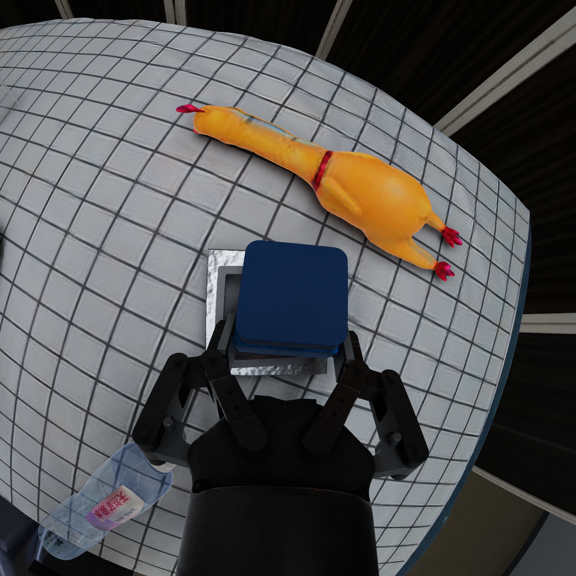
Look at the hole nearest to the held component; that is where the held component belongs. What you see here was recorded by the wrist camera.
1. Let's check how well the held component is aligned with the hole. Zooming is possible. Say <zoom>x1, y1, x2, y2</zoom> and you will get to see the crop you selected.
<zoom>210, 230, 400, 420</zoom>
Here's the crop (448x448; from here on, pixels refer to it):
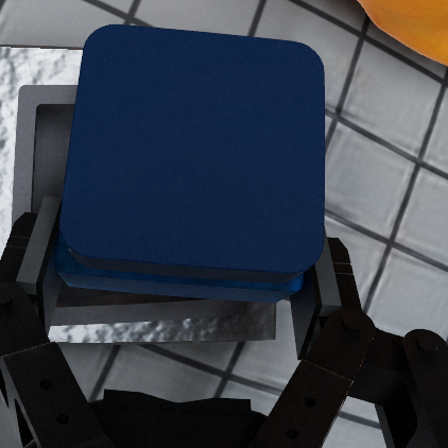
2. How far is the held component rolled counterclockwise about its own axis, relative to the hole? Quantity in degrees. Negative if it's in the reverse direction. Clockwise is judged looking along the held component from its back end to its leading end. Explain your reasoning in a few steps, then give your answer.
Across its leading end, its midline runs from (83, 180) to (287, 207)
Matched to the hole, that would run from (82, 194) to (287, 194)
So it's rolled about 8° clockwise
=> -8
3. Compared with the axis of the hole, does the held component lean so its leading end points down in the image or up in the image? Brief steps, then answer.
Leading end at (185, 194)
30 mm back along its center line: (192, 166)
If it were straight, that would be at (207, 195)
The difference has a component of 29.1 px up in the image
At about 3.67 px/mm, that's 29.1 / 3.67 = 7.9 mm
Its back end leans asin(7.9 / 30) = 15° that way, so its leading end points down in the image
=> down
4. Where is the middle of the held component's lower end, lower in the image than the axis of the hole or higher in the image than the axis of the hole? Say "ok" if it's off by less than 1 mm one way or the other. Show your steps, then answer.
Leading end at (185, 194), hole at (130, 205)
Gap along the axis ≈ 21.0 mm
Pushed straight in, it lands at (174, 194)
Its miss has a component of 10.8 px up in the image
Scale that way ≈ 2.9 px/mm
Offset = 10.8 / 2.9 = 3.7 mm
=> higher
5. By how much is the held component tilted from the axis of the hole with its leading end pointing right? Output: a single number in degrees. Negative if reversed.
7
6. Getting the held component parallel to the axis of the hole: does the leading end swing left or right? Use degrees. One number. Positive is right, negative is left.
-7
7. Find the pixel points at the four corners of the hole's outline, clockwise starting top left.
(32, 98), (230, 105), (227, 305), (28, 306)
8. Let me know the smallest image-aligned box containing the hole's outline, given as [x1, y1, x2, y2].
[28, 98, 230, 306]
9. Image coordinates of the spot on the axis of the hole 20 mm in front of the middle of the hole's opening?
(137, 206)
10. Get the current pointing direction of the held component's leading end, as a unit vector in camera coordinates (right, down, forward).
[-0.06, 0.34, 0.94]
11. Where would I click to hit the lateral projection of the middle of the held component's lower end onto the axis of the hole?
(138, 206)
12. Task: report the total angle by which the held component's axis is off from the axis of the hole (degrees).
17
